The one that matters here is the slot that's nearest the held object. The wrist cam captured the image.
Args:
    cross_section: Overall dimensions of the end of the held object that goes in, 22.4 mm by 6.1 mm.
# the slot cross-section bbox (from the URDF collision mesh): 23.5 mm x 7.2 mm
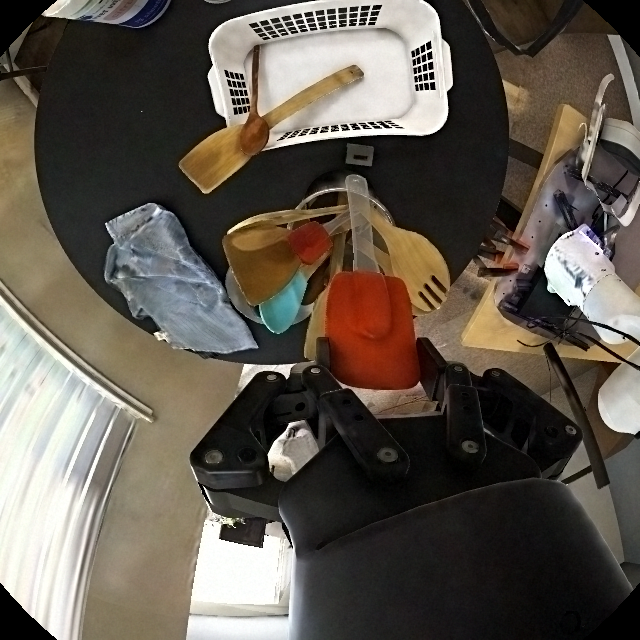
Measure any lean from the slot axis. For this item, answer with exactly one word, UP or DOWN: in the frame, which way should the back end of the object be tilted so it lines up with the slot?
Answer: UP
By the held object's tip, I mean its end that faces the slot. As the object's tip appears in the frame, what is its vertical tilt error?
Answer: Tip tilted up
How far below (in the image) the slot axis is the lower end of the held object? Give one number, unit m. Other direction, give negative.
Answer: 0.002
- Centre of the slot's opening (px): (360,157)
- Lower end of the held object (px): (355,176)
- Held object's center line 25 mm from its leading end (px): (356,185)
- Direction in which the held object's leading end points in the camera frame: [0.04, -0.80, 0.59]
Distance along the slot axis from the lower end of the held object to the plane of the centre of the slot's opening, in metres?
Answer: Can't tell exactly from nearly end-on: roughly 0.108 to 0.156 m. A side view would settle it.
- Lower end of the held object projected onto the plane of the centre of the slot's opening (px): (350,158)
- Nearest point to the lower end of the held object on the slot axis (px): (369,175)
